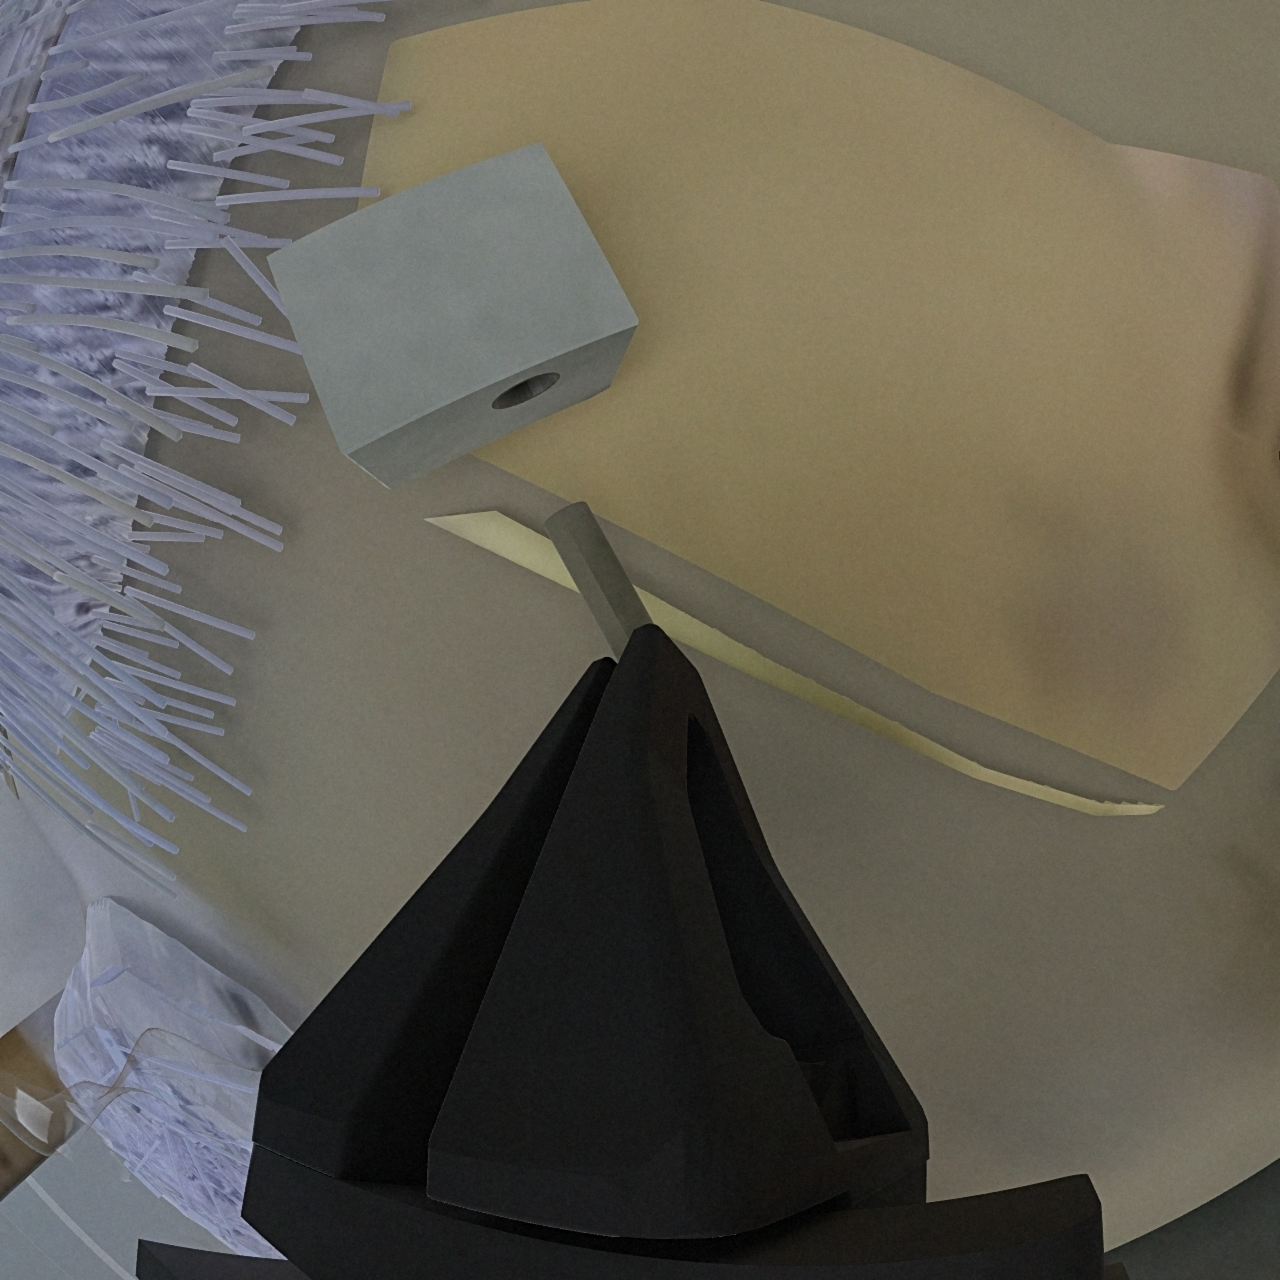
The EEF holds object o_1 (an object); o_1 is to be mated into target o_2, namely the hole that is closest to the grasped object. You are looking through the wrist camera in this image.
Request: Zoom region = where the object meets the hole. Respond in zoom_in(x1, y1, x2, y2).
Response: zoom_in(340, 330, 730, 720)
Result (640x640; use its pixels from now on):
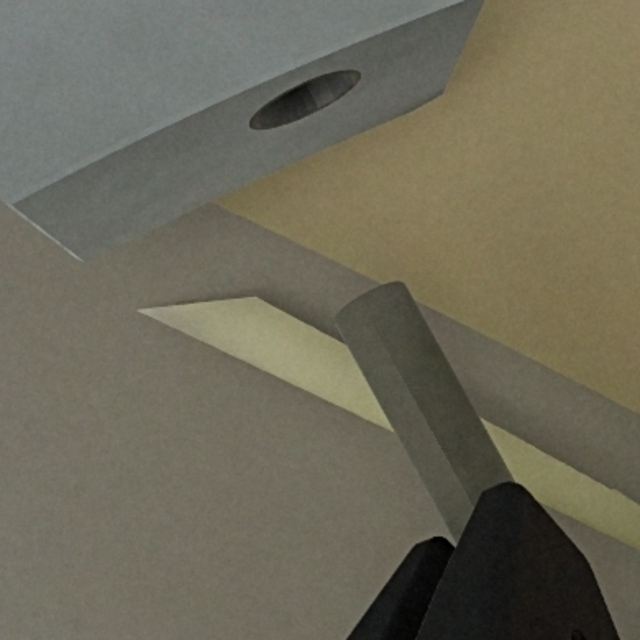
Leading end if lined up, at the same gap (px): (394,286)
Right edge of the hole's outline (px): (353,77)
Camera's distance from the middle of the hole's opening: 11.0 cm
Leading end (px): (368,300)
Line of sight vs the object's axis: 77 degrees
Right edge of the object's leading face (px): (403,280)

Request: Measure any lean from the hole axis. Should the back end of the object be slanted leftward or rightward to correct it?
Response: It should be slanted leftward.
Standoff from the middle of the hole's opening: 2.10 cm
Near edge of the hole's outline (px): (299,86)
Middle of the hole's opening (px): (305,100)

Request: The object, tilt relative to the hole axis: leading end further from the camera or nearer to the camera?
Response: Further

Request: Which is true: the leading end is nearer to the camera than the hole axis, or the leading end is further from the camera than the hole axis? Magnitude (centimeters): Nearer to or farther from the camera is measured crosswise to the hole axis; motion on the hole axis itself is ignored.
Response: Further, 0.16 cm
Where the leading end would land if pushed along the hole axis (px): (280,116)
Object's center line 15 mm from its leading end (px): (440,431)
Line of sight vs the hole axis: 74 degrees
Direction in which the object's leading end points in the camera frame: [-0.49, -0.87, 0.01]
